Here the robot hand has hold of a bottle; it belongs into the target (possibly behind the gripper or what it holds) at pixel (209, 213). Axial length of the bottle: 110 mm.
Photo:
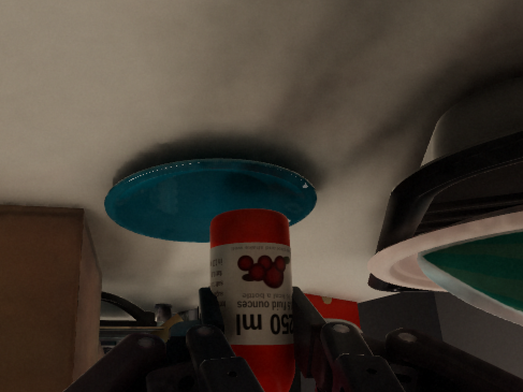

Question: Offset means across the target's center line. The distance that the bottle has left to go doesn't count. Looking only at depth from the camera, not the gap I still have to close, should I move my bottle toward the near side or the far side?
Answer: Toward the far side.

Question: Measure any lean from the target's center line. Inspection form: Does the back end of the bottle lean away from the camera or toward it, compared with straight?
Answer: The back end leans 6° away from the camera.
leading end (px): [248, 216]
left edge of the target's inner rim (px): [119, 218]
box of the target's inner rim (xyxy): [115, 170, 304, 240]
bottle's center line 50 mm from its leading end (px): [251, 334]
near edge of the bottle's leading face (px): [250, 206]
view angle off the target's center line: 69 deg
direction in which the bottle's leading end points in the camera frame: [0.00, -0.98, 0.18]
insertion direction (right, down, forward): [-0.01, -0.96, 0.28]
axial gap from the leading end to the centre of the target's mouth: 8.0 mm
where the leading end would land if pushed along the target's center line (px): [247, 199]
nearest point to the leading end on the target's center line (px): [210, 229]
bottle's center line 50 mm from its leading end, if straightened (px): [255, 334]
